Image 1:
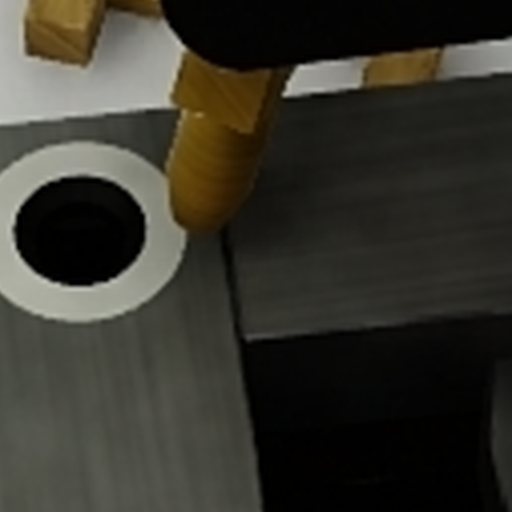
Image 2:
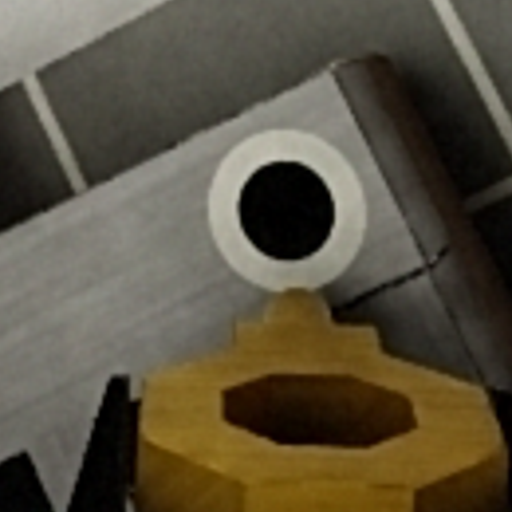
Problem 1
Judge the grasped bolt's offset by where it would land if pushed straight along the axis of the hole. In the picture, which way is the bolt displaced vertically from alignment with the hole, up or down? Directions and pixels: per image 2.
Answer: Down

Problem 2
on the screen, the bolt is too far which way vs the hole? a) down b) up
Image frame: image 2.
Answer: a

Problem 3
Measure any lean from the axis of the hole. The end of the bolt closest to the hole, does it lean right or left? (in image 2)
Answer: It leans left.

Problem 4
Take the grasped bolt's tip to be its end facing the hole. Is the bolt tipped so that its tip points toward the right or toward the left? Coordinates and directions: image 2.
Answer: Its tip points toward the left.

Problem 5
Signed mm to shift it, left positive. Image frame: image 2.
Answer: 2 mm

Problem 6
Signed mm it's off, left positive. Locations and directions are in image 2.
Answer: -2 mm

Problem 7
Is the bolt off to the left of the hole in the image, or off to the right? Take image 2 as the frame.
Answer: It's off to the right.

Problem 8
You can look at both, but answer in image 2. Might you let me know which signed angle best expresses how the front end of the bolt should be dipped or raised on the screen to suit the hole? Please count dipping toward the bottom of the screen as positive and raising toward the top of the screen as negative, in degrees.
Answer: +7°

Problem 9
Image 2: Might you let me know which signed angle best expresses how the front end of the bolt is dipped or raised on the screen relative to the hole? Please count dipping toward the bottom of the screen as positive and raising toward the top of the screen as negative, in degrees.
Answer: -7°
